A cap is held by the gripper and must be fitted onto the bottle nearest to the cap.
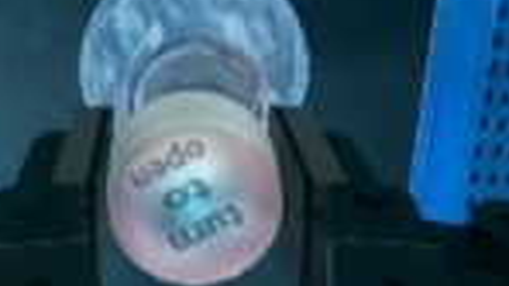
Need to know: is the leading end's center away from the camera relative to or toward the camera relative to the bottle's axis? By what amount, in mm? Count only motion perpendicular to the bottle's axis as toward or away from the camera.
toward, 2.0 mm
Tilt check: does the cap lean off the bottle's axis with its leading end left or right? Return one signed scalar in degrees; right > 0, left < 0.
-1
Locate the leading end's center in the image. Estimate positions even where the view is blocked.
[191, 169]
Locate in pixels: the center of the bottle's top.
[198, 128]
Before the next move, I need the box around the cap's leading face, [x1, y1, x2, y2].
[108, 89, 275, 245]
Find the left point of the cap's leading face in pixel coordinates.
[108, 174]
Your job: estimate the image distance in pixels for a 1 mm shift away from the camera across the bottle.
4.4
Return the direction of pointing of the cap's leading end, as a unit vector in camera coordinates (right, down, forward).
[0.00, -0.23, 0.97]
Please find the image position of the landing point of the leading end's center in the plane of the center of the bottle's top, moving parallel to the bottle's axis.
[189, 120]
